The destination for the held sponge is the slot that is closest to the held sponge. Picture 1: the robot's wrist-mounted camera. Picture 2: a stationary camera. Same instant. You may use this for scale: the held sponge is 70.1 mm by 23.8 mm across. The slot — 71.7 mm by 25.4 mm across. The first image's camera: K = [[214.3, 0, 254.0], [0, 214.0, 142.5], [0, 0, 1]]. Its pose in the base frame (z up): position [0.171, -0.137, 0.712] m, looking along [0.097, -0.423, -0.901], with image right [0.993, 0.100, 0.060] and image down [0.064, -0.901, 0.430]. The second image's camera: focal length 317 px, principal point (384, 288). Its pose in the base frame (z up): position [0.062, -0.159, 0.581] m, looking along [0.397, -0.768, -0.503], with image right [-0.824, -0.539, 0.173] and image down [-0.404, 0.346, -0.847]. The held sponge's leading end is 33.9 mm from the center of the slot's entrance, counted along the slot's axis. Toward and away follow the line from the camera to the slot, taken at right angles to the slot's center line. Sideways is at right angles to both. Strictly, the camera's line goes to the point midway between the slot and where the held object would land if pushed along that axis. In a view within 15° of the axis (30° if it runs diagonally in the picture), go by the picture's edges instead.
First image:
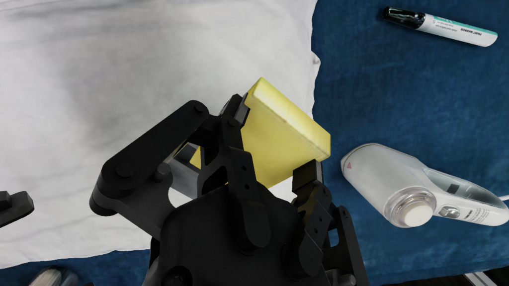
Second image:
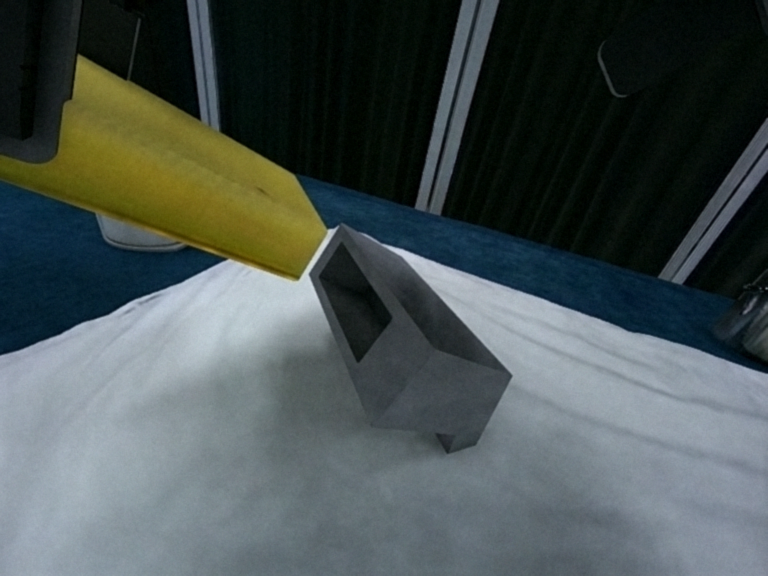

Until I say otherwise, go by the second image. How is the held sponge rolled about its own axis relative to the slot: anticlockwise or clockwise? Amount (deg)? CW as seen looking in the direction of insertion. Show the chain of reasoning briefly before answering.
Across its leading end, its midline runs from (284, 242) to (309, 198)
Matched to the slot, that would run from (284, 242) to (309, 197)
So it's rolled about 1° clockwise
So: 1 degree clockwise
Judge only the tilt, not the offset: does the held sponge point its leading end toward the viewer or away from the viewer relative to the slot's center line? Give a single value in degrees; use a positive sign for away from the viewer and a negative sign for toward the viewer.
1
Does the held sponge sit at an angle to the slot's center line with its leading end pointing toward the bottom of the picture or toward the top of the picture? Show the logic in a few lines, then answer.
Leading end at (296, 220)
50 mm back along its center line: (169, 160)
If it were straight, that would be at (170, 156)
The difference has a component of 4.2 px toward the bottom of the picture
At about 2.82 px/mm, that's 4.2 / 2.82 = 1.5 mm
Its tail end leans asin(1.5 / 50) = 2° that way, so its leading end points toward the top of the picture
So: up
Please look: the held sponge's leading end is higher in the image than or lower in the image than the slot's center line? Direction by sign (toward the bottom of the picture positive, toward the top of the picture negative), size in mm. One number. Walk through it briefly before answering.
Leading end at (296, 220), slot at (348, 293)
Gap along the axis ≈ 33.9 mm
Pushed straight in, it lands at (355, 250)
Its miss has a component of 41.4 px toward the top of the picture
Scale that way ≈ 2.0 px/mm
Offset = 41.4 / 2.0 = 20.7 mm
So: -20.7
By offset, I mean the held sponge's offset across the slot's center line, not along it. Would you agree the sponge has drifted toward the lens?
No
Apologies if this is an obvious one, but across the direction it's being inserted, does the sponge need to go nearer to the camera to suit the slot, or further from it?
nearer
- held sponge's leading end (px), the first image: (223, 172)
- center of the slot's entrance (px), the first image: (201, 163)
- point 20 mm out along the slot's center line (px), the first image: (209, 156)
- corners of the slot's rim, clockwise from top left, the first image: (179, 138), (230, 171), (223, 188), (168, 155)
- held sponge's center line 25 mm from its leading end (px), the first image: (237, 162)
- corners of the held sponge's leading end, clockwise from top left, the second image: (295, 174), (330, 232), (298, 283), (274, 213)
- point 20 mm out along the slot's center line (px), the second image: (313, 279)
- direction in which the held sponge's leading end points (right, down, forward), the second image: [0.73, 0.30, 0.61]
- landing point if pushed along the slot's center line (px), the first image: (208, 183)
